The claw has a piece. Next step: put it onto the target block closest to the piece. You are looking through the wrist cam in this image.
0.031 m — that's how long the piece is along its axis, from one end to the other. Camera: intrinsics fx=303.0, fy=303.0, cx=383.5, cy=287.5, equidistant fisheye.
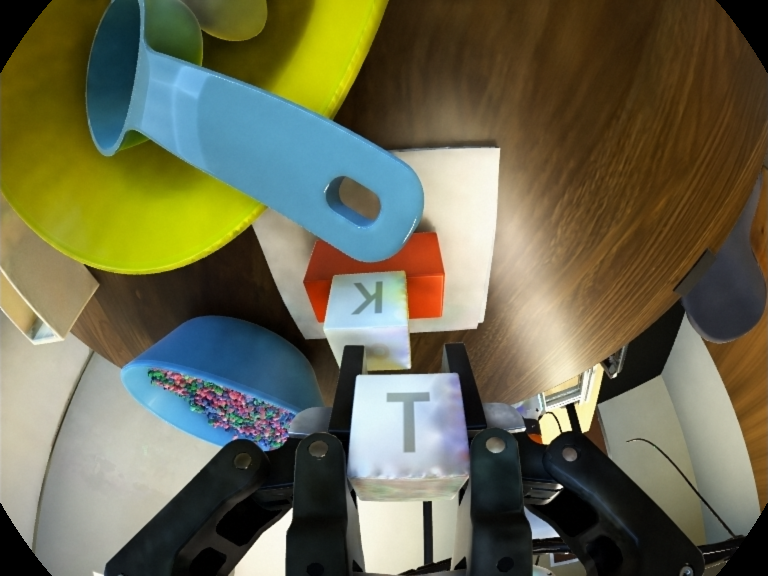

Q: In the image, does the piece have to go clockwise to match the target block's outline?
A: No.
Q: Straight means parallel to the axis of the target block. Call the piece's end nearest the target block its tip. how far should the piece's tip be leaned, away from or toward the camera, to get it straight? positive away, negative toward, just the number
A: -6°
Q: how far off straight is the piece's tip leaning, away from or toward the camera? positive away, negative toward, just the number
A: +6°
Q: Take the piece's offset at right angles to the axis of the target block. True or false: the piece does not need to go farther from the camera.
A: False
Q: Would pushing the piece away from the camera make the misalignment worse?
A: No
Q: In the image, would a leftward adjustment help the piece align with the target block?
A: Yes
